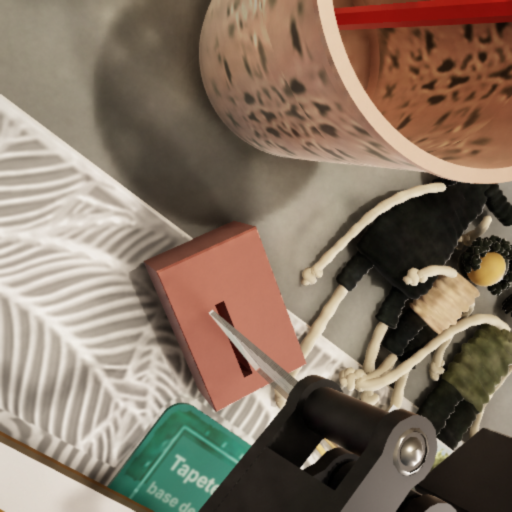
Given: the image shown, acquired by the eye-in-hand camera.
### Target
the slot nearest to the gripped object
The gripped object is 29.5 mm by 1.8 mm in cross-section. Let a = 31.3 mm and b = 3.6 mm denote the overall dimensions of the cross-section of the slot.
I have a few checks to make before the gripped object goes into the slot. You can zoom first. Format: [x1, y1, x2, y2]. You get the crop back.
[160, 250, 320, 410]
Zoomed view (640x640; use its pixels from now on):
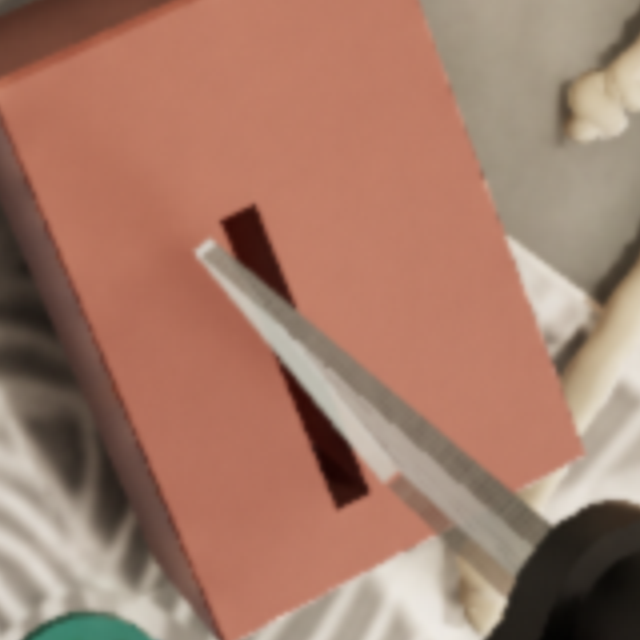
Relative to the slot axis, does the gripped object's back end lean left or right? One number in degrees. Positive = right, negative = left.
-1
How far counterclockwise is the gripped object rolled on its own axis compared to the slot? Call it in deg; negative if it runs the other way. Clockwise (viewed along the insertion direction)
16
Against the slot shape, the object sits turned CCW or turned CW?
CCW
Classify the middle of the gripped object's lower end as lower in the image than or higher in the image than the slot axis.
higher
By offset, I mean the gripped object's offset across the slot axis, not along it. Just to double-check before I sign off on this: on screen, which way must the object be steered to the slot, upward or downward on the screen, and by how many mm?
Downward, 1.3 mm
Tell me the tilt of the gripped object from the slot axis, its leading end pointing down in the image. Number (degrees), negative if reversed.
0
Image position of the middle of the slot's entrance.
(296, 359)
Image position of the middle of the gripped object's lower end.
(289, 354)
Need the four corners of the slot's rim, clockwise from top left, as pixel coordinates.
(220, 220), (255, 203), (370, 493), (336, 510)
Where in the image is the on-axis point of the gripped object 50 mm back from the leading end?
(488, 534)
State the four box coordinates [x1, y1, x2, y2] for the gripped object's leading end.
[190, 235, 385, 469]
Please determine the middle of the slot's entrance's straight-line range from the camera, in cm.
23.3 cm
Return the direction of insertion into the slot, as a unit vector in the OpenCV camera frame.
[-0.35, -0.14, 0.93]
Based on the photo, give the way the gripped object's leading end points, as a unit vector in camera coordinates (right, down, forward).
[-0.33, -0.14, 0.93]
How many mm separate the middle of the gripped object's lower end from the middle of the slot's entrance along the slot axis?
2.7 mm
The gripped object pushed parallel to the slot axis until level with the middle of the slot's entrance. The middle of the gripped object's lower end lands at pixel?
(280, 347)
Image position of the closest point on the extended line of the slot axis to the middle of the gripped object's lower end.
(305, 367)
